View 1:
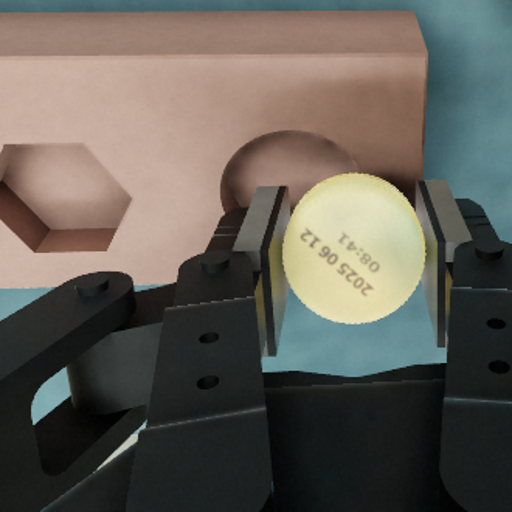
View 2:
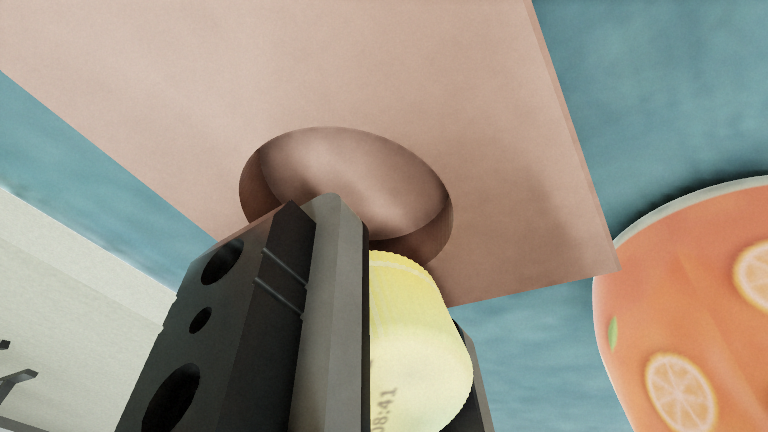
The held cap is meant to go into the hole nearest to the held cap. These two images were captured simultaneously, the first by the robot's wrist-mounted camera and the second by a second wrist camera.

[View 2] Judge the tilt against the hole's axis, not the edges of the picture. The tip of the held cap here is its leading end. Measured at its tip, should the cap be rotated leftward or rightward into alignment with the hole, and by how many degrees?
Rightward, 17°
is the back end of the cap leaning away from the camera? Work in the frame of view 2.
no
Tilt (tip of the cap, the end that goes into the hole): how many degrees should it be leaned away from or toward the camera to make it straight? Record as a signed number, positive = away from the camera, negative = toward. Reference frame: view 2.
-17°
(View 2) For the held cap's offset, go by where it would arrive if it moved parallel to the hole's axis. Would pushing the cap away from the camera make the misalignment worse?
Yes
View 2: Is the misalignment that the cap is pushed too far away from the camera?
Yes
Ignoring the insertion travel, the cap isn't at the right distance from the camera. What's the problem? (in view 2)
It's too far from the camera.
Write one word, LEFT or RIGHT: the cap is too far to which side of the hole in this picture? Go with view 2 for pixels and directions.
RIGHT
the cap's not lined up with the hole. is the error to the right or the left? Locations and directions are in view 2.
to the right
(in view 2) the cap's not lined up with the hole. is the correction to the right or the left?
to the left
